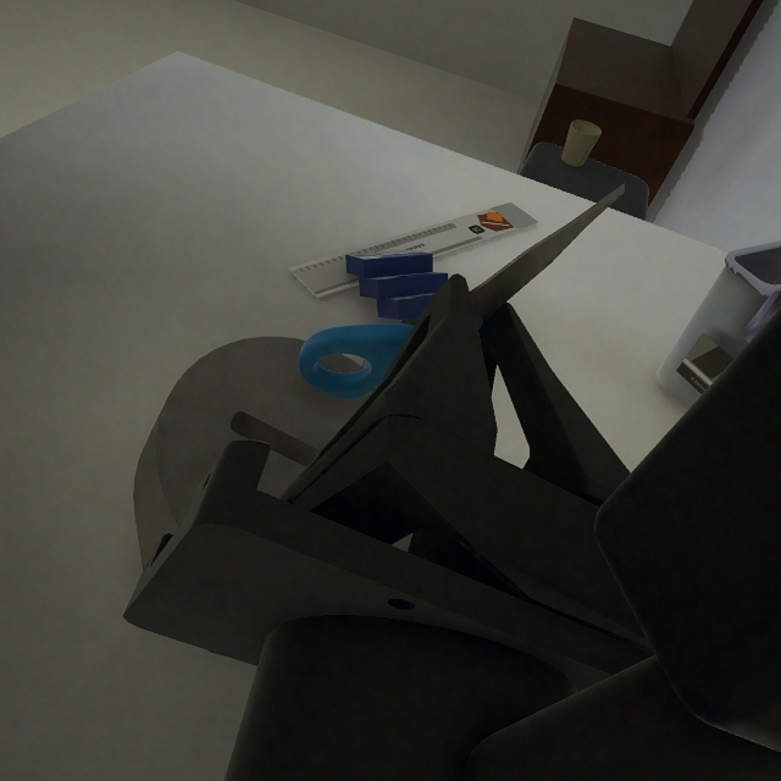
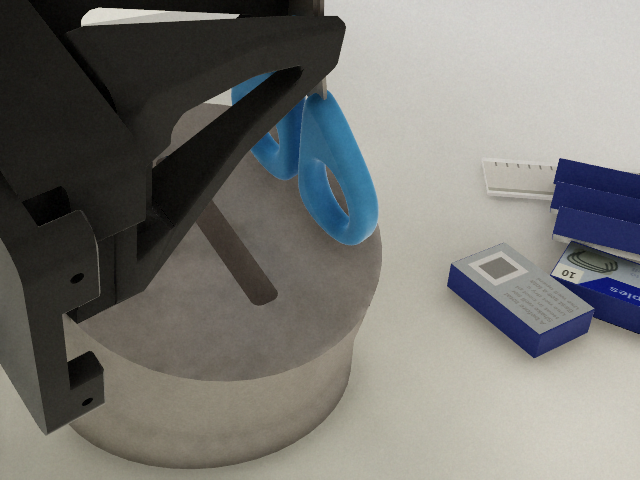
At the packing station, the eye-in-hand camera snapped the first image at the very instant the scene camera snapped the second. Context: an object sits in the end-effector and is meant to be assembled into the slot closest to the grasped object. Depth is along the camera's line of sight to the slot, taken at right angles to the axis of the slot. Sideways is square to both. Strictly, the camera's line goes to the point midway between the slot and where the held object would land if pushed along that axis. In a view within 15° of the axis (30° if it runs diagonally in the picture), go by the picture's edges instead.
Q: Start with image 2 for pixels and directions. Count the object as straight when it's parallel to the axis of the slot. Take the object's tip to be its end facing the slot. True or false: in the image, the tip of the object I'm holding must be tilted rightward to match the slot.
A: False
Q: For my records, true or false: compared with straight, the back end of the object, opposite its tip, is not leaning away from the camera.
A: True
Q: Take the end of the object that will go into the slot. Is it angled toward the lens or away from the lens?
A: Away from the lens
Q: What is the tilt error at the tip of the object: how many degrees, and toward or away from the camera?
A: 8° away from the camera
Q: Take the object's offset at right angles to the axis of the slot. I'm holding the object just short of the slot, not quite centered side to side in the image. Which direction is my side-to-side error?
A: Rightward.
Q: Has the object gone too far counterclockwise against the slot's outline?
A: Yes
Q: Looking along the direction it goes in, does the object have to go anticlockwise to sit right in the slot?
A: No
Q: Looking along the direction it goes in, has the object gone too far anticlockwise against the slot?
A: Yes
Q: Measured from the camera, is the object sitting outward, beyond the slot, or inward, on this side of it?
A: Outward
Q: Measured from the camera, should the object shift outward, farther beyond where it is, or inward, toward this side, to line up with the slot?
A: Inward
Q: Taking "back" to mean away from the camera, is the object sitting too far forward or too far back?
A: too far back
